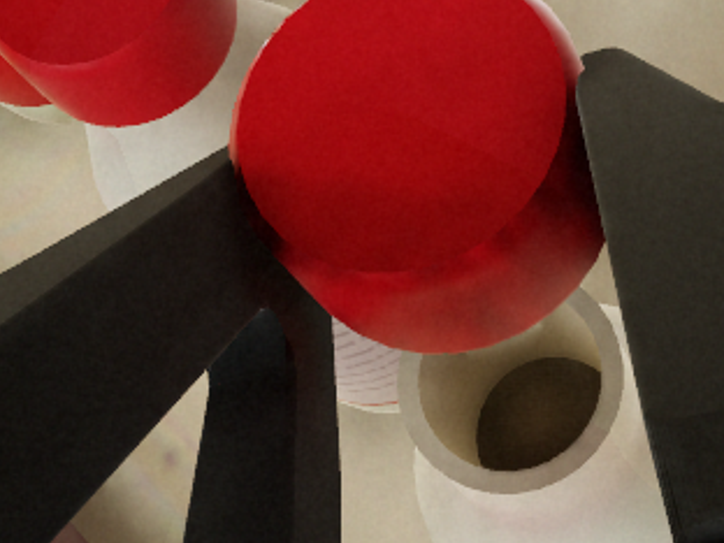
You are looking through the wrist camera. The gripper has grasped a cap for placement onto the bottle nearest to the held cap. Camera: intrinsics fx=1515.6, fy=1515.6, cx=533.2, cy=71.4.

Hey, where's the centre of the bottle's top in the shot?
(509, 376)
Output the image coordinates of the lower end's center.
(450, 187)
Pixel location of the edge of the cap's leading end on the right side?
(619, 177)
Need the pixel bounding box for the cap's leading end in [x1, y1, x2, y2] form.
[287, 34, 618, 355]
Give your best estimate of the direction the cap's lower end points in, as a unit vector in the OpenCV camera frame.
[0.19, 0.42, 0.89]
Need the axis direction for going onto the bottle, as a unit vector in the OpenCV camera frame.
[0.15, 0.39, 0.91]
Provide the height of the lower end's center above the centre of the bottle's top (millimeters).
33.6
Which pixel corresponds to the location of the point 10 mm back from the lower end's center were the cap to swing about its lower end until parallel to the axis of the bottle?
(421, 139)
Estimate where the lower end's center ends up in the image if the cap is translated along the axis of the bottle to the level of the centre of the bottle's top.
(520, 304)
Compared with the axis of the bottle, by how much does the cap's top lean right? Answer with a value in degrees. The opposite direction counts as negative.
-2.3
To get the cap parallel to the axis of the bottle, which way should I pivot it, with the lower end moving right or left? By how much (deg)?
2.3° left
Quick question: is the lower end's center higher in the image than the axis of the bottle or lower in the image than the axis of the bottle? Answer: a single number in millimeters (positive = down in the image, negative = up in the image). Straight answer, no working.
-6.7
